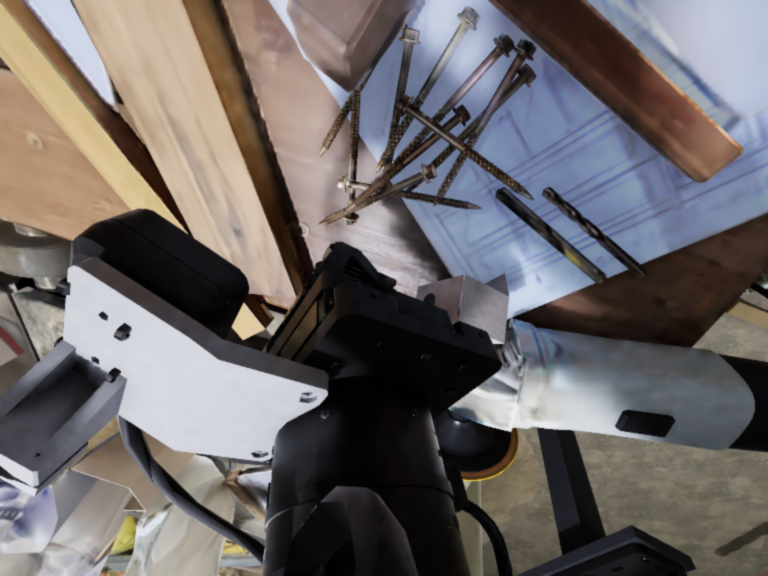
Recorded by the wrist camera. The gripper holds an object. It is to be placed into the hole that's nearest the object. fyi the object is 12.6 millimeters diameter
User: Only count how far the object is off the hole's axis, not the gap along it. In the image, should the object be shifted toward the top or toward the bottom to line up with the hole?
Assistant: Toward the bottom
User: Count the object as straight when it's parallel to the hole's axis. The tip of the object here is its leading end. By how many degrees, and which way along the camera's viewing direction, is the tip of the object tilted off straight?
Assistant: 2° toward the camera
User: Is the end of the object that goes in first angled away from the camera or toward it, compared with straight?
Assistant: toward
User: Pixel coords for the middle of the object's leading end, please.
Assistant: [394, 284]
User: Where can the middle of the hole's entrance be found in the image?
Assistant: [428, 302]
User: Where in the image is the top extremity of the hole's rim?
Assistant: [432, 293]
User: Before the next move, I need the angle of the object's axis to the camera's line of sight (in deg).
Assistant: 63 degrees
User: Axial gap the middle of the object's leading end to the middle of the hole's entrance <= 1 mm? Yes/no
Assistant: No
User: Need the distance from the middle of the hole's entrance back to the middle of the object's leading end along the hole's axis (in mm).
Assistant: 30.2 mm
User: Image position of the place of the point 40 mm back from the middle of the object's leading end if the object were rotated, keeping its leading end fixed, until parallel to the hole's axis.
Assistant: [337, 259]
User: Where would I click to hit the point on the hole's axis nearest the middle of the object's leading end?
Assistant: [391, 286]
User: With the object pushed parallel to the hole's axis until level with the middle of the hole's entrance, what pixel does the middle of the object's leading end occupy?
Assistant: [430, 300]
